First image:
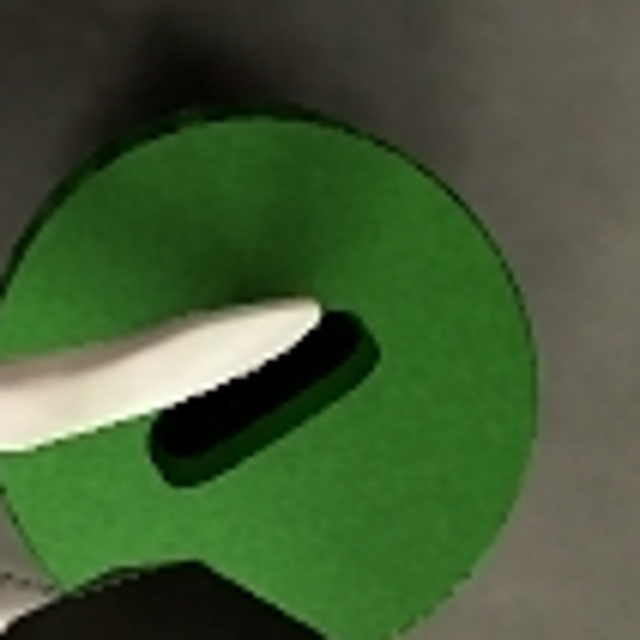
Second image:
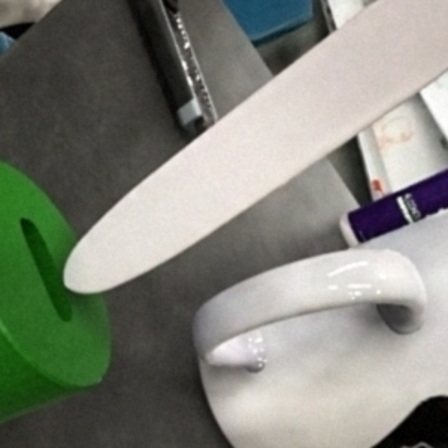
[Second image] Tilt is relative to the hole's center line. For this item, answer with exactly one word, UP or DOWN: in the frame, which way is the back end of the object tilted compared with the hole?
UP

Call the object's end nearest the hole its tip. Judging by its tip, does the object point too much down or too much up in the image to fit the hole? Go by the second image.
down

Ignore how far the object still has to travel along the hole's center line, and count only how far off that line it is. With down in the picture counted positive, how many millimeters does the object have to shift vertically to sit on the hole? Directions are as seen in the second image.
-4.2 mm

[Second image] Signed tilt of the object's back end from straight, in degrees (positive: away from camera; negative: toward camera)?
+9°

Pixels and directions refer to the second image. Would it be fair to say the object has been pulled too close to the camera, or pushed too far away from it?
pushed
